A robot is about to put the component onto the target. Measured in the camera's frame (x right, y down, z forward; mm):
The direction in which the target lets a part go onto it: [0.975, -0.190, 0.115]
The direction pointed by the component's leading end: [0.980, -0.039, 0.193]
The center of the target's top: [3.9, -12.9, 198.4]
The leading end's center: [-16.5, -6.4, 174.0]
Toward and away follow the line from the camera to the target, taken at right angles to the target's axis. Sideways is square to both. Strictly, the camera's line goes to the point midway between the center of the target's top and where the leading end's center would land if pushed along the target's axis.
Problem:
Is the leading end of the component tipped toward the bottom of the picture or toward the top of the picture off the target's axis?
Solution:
down
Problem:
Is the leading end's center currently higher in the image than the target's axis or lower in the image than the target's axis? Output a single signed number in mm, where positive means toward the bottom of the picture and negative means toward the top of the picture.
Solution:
1.3
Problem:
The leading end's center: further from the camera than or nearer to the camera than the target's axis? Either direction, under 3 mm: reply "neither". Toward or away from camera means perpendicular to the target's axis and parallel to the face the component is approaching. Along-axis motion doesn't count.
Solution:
nearer
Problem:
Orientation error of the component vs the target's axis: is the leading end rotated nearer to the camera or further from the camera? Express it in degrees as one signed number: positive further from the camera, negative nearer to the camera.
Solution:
4
